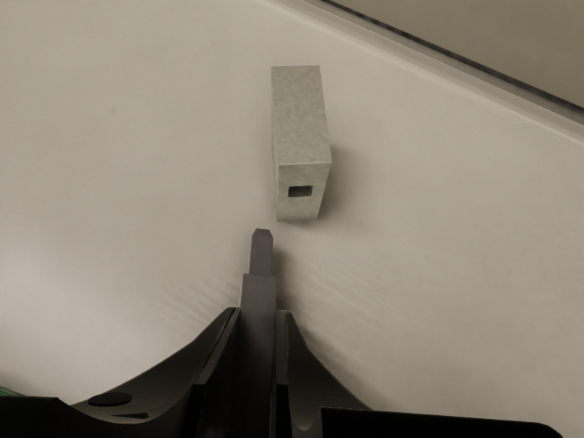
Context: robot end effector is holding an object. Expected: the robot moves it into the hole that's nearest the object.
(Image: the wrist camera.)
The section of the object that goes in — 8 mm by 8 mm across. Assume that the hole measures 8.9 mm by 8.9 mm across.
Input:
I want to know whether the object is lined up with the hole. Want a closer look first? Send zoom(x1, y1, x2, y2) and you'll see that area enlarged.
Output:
zoom(180, 130, 360, 310)
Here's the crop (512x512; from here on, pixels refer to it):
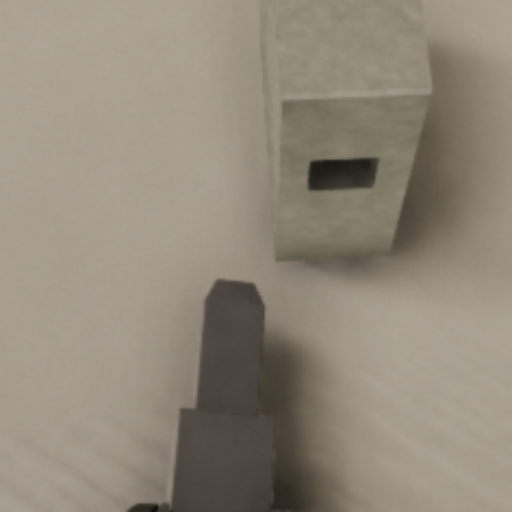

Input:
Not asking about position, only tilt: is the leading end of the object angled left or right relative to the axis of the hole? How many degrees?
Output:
Right, 6 degrees

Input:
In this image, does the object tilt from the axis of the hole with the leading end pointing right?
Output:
Yes

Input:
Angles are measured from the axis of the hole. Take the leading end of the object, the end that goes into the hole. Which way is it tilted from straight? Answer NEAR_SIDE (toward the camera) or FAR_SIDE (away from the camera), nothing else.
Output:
FAR_SIDE

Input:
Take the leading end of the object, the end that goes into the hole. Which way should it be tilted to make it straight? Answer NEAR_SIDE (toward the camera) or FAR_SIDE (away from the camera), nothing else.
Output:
NEAR_SIDE

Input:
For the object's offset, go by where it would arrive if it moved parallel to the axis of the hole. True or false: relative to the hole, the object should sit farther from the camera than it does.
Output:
False

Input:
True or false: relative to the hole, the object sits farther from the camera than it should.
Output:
True

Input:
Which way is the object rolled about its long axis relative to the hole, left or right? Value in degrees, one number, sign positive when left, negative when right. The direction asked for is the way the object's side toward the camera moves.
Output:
-8

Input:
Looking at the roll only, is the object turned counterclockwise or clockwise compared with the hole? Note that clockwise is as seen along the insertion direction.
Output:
Clockwise
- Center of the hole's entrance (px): [342, 174]
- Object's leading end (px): [233, 287]
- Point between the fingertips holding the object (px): [218, 485]
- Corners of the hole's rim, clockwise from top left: [309, 160], [379, 157], [373, 187], [307, 191]
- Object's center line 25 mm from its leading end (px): [220, 465]
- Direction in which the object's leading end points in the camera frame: [0.03, -0.88, 0.48]
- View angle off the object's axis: 63 degrees
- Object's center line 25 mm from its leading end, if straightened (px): [243, 470]
